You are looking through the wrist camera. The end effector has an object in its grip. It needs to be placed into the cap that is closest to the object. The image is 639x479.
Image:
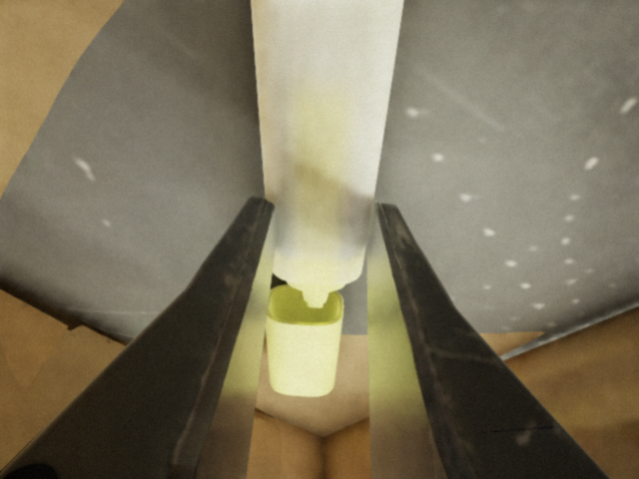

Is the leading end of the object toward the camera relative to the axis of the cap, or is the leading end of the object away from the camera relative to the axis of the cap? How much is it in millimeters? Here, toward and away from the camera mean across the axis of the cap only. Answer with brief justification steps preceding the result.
Leading end at x=315, y=306, cap at x=304, y=304
Gap along the axis ≈ 2.3 mm
Pushed straight in, it lands at x=314, y=311
Its miss has a component of 6.3 px toward the camera
Scale that way ≈ 2.61 px/mm
Offset = 6.3 / 2.61 = 2.4 mm
=> Toward, 2.4 mm
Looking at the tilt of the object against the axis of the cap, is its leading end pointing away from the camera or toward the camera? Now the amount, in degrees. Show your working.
If it were straight, the object would be seen about 39° from end-on
It's seen about 31° from end-on
Its back end leans 39 - 31 = 8° toward the camera, so its leading end points away from the camera
=> Away, 8°
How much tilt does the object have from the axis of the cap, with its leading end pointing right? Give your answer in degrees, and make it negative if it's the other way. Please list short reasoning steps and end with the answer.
Leading end at x=315, y=306
50 mm back along its center line: x=319, y=185
If it were straight, that would be at x=322, y=165
The difference has a component of 1.8 px left
At about 4.52 px/mm, that's 1.8 / 4.52 = 0.4 mm
Its back end leans asin(0.4 / 50) = 0° that way
=> 0
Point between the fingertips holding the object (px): x=320, y=196
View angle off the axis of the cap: 39°
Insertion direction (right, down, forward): [-0.04, 0.73, 0.68]
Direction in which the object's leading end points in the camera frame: [-0.03, 0.63, 0.78]
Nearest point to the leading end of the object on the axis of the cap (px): x=304, y=299
